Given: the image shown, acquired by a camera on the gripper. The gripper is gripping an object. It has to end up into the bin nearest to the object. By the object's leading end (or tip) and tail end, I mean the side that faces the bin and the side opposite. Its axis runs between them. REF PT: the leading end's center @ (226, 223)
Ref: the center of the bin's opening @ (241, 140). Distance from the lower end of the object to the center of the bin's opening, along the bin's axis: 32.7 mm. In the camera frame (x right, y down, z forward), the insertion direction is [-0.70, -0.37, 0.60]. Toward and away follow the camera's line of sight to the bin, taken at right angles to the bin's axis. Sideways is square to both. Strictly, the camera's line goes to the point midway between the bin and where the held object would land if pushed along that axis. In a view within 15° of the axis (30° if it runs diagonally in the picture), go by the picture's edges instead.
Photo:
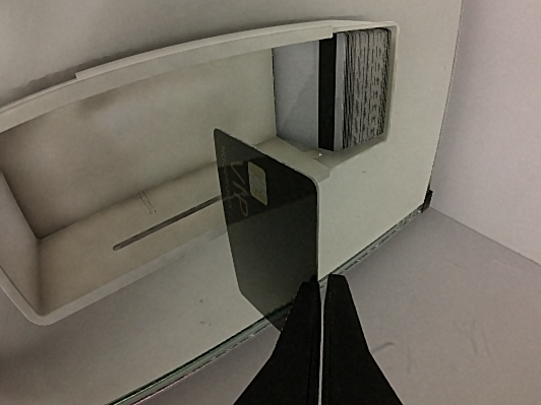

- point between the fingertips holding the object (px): (315, 294)
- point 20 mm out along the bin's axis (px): (264, 154)
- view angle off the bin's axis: 38°
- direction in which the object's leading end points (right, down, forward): [-0.71, -0.32, 0.63]
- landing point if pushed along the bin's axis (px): (193, 189)
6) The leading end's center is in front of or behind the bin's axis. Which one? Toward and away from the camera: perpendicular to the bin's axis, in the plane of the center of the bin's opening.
in front
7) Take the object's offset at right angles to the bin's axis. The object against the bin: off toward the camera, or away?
toward the camera
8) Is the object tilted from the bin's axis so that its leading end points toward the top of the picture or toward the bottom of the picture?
down
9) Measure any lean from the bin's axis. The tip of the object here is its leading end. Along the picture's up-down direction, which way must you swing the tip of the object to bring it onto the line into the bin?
Upward
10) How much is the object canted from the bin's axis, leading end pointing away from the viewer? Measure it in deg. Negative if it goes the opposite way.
2
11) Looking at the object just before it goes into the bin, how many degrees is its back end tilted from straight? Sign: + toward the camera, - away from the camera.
+2°
